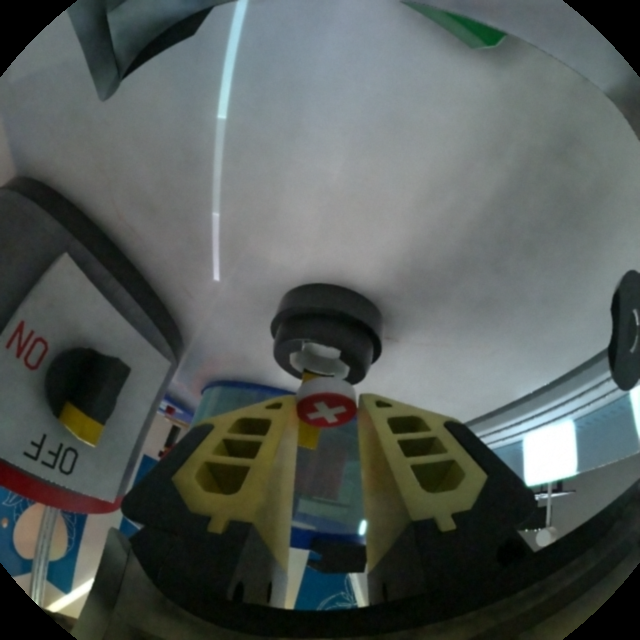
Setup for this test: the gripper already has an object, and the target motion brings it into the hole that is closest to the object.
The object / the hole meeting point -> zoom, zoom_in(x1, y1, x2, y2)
zoom_in(250, 280, 450, 480)
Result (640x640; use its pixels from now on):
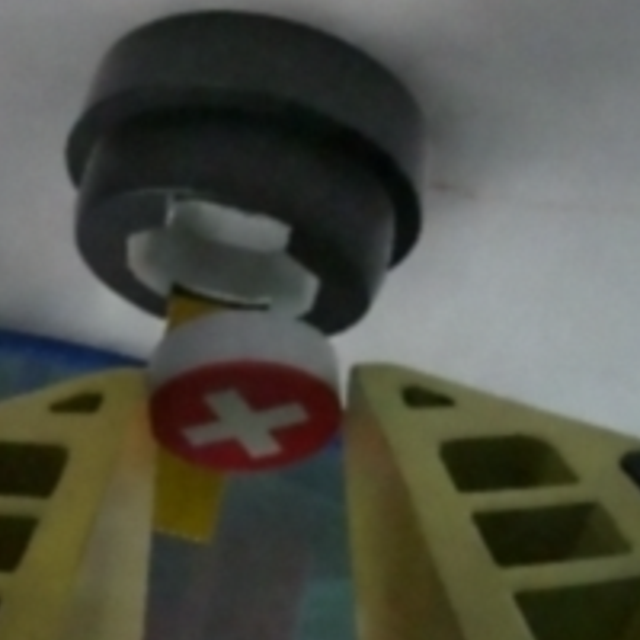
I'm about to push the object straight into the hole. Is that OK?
Not yet. Swing the object's rear end 11° left and 16° away from the camera, pivoting on its leading end. Move the object 6 mm left and 8 mm away from the camera. Then slide it straight in.
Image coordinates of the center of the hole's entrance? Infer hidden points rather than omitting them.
[220, 272]
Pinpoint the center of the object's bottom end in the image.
[243, 367]
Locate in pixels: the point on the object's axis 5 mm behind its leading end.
[244, 403]
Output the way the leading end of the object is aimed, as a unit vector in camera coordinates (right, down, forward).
[0.00, -0.62, 0.78]
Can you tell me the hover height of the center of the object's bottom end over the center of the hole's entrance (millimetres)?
16
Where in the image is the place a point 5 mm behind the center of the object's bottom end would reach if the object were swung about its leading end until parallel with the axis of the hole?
[234, 407]
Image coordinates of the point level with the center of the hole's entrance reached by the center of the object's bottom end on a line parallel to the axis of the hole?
[270, 253]
